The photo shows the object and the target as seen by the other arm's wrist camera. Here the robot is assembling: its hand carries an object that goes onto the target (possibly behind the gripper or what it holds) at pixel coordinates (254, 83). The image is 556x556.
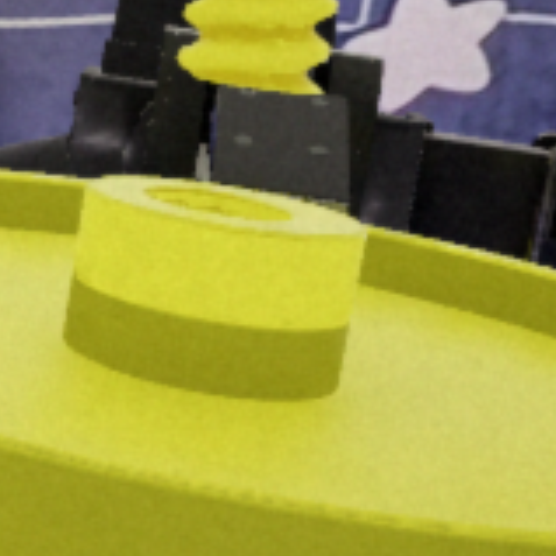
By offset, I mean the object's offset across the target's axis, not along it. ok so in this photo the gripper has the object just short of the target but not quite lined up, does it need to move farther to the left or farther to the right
farther to the right
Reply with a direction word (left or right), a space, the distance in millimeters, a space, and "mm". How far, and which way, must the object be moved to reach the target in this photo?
right 2 mm
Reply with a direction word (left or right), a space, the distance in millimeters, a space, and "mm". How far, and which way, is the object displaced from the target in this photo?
left 2 mm
